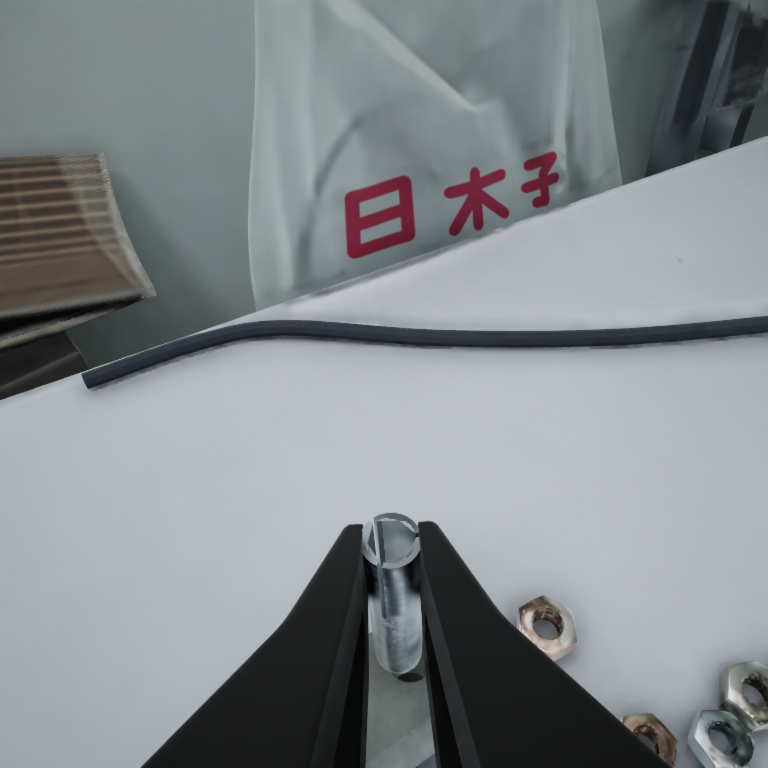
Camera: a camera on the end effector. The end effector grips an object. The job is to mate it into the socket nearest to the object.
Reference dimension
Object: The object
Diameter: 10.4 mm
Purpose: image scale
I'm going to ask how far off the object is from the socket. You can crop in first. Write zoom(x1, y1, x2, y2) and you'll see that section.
zoom(300, 540, 500, 740)
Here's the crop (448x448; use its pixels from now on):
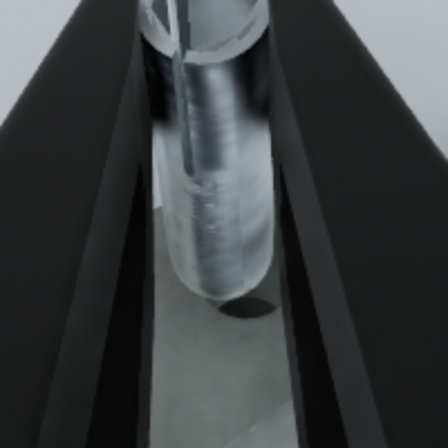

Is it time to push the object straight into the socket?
No. Move the object 2.5 mm right and 3.6 mm away from the camera. Then guide it straight in.
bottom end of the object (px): [220, 244]
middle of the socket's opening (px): [245, 260]
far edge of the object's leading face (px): [218, 192]
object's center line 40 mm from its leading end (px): [206, 45]
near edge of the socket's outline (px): [248, 318]
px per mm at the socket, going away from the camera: 9.5
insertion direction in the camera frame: [0.04, 0.71, 0.71]
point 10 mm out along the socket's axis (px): [244, 224]
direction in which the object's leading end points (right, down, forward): [0.05, 0.71, 0.71]

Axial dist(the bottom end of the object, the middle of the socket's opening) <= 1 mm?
no
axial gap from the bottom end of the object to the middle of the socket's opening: 14.3 mm
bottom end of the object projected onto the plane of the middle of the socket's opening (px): [224, 296]
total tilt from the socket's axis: 0°
